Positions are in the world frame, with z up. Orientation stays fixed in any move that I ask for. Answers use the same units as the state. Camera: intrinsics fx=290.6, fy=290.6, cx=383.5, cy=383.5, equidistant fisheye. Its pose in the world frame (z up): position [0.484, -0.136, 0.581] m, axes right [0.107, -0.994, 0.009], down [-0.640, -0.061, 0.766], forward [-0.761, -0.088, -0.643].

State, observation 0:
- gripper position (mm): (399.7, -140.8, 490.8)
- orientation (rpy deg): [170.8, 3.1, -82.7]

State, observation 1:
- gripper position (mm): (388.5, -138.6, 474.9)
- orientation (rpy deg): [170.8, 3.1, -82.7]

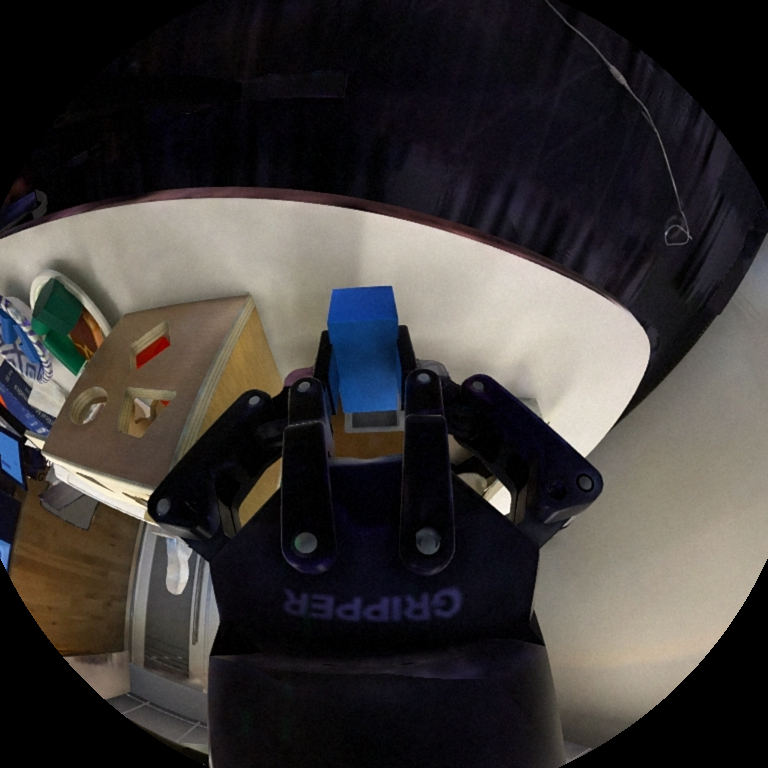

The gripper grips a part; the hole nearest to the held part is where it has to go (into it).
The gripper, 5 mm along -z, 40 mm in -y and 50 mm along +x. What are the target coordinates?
(438.5, -178.6, 469.9)
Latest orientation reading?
[170.8, 3.1, -82.7]
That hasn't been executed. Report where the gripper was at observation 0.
(399.7, -140.8, 490.8)
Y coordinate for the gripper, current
-138.6 mm
